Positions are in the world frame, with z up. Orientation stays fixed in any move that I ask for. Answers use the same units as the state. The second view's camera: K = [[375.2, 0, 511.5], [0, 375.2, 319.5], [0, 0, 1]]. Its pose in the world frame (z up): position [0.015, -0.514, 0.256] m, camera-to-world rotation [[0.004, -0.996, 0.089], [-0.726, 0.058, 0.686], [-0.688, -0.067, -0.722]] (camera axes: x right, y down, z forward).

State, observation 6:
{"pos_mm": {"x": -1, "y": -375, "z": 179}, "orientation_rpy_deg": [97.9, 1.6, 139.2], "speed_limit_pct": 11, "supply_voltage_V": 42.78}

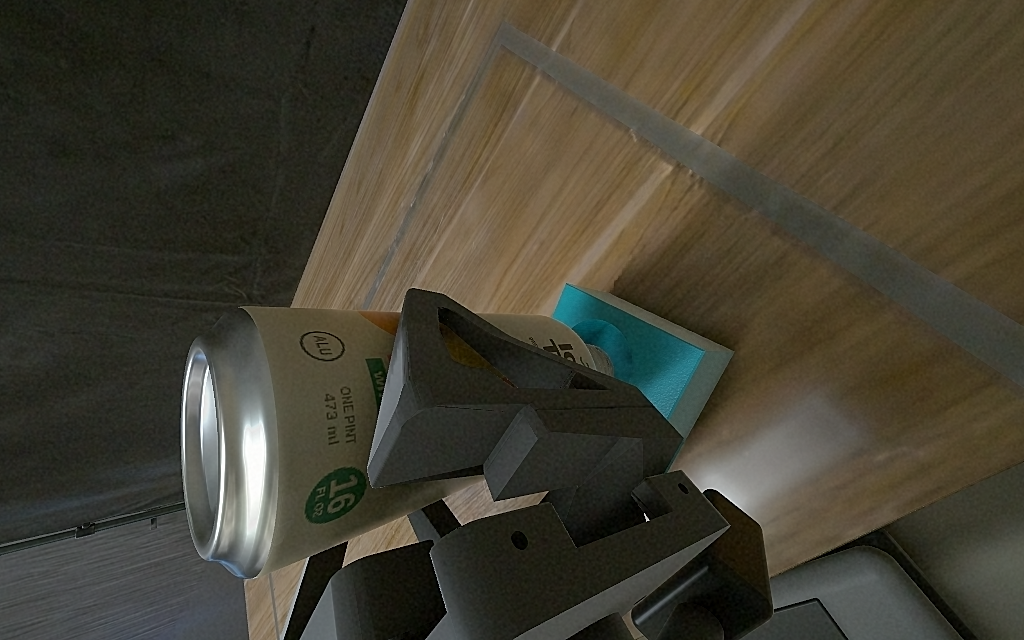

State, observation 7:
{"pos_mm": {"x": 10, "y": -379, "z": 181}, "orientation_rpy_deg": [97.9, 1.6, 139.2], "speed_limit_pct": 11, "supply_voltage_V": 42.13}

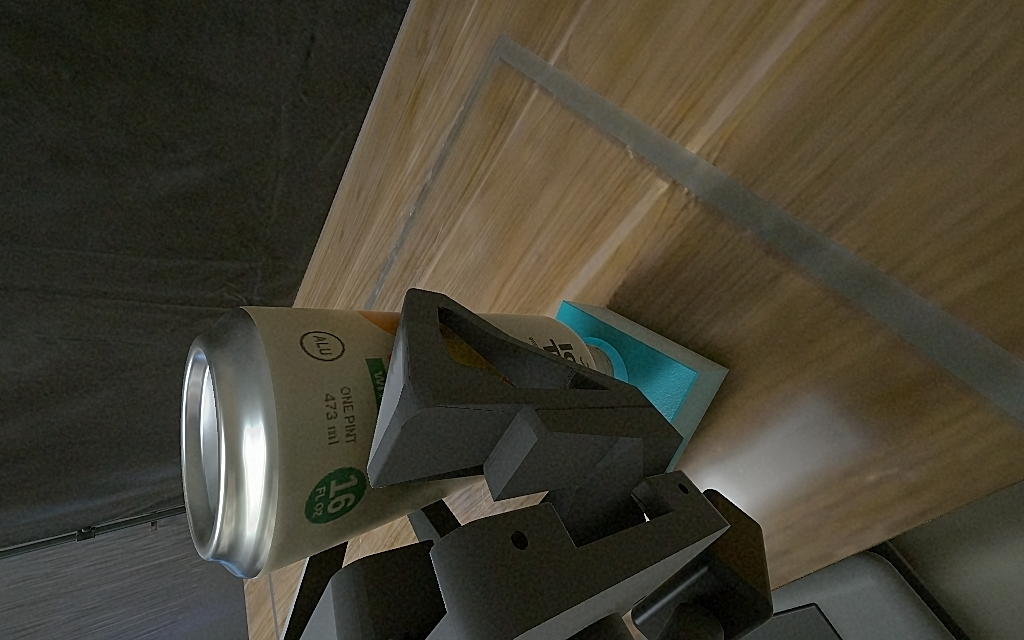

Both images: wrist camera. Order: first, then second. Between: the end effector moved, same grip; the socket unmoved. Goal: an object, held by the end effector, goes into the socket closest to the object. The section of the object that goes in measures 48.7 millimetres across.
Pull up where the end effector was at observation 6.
{"x": -1, "y": -375, "z": 179}
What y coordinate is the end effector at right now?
-379
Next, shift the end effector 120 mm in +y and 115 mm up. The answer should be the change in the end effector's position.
{"x": 0, "y": 120, "z": 115}
